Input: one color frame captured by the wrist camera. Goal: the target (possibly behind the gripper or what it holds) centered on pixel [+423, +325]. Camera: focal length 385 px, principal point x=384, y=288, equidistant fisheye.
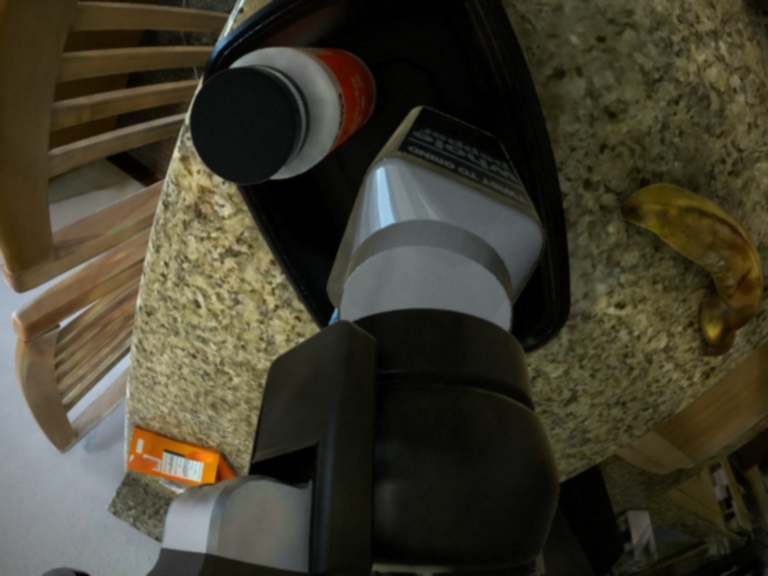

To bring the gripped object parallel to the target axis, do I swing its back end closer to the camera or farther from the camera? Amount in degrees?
closer, 13°
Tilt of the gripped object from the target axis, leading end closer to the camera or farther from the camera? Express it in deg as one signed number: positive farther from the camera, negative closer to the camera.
-13
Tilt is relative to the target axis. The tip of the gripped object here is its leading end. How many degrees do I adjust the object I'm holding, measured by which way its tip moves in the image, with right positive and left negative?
6°
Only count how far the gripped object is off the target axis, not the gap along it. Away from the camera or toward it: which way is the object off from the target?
away
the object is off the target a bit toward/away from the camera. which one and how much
away, 6.0 mm
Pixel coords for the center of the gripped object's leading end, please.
x=420, y=374
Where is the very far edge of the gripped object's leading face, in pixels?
x=412, y=417
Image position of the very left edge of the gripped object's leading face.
x=316, y=368
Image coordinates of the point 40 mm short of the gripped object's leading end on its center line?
x=416, y=557
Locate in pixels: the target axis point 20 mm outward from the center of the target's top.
x=414, y=388
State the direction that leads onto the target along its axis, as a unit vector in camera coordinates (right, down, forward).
[0.16, -0.55, 0.82]
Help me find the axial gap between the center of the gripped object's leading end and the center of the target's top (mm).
10.2 mm
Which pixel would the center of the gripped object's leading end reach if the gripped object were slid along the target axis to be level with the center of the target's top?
x=424, y=344
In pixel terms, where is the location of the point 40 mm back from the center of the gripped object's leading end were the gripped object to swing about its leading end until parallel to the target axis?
x=395, y=546
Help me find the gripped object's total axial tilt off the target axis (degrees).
14°
